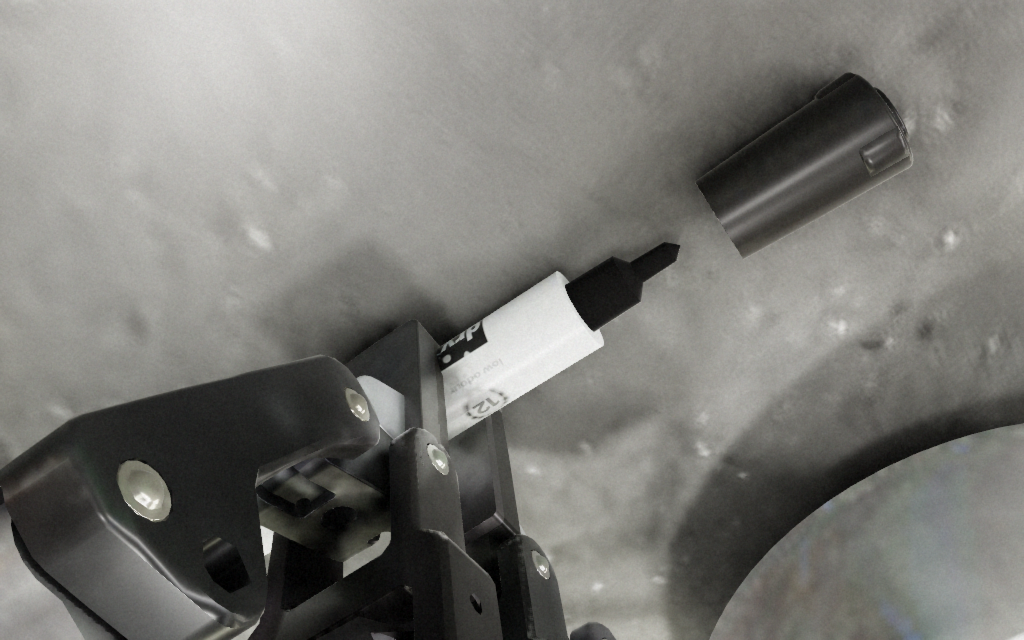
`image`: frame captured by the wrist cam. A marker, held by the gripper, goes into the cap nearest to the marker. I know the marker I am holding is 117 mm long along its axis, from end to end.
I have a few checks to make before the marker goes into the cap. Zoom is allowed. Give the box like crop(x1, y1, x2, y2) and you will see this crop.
crop(530, 140, 770, 380)
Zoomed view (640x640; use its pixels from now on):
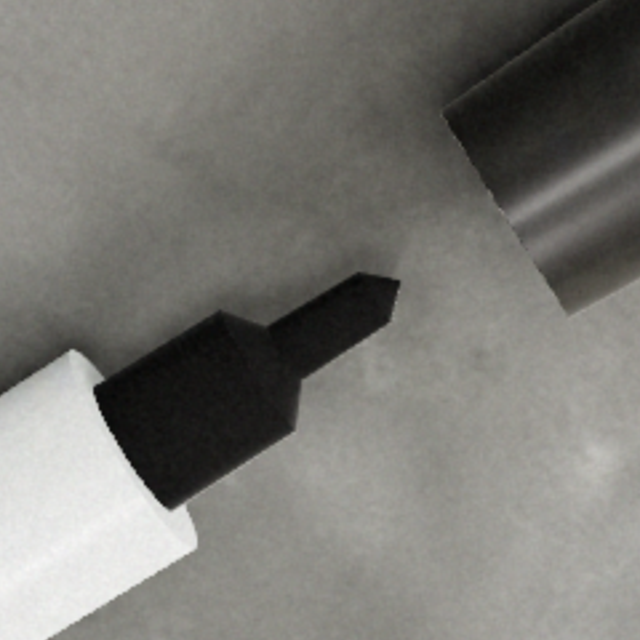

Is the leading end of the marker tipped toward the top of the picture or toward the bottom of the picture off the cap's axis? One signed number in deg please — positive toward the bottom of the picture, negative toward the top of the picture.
0

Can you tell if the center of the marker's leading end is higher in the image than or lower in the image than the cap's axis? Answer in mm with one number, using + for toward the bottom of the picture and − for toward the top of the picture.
0
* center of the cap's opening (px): x=504, y=215
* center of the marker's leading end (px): x=401, y=280
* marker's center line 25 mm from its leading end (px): x=84, y=479
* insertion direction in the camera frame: [0.83, -0.52, -0.22]
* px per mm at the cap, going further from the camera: 0.1
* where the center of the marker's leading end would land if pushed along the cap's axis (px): x=505, y=216
